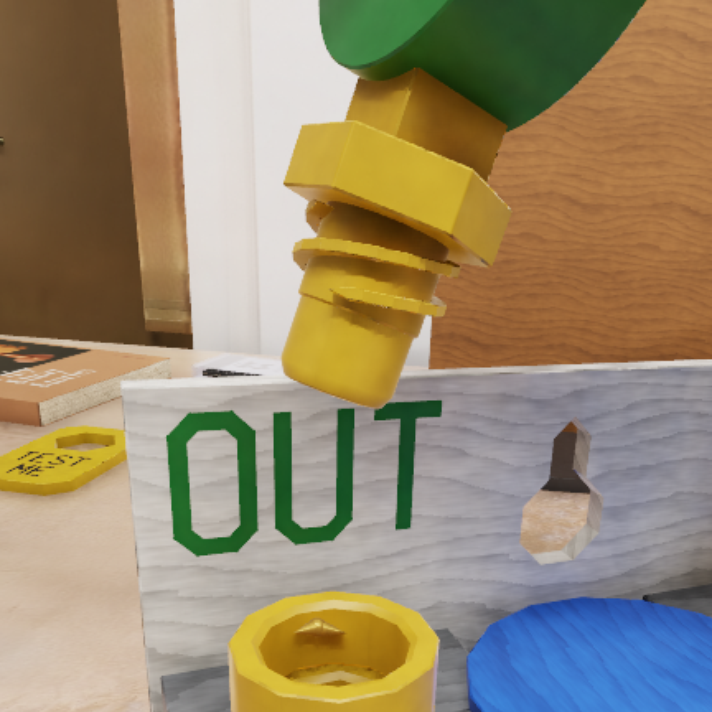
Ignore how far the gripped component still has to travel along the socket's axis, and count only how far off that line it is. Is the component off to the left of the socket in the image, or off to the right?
It's off to the left.

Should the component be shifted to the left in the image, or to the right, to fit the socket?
It should be shifted to the right.

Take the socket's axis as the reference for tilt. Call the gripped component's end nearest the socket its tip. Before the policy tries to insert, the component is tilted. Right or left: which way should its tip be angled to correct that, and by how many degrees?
Right, 18 degrees

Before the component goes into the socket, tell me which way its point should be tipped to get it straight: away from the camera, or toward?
Away

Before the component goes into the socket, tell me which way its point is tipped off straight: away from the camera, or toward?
Toward

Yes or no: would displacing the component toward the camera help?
Yes
